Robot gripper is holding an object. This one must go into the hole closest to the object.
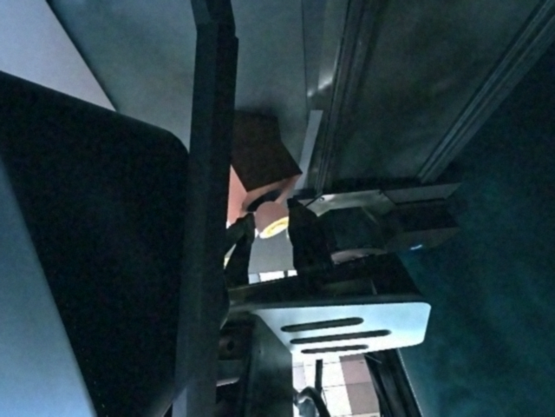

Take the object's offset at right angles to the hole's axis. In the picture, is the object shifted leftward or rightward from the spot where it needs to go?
It's shifted leftward.
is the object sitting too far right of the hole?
no
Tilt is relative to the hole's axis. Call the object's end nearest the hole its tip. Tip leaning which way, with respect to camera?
Away from the camera.
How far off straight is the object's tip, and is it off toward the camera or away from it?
8.7°, away from the camera
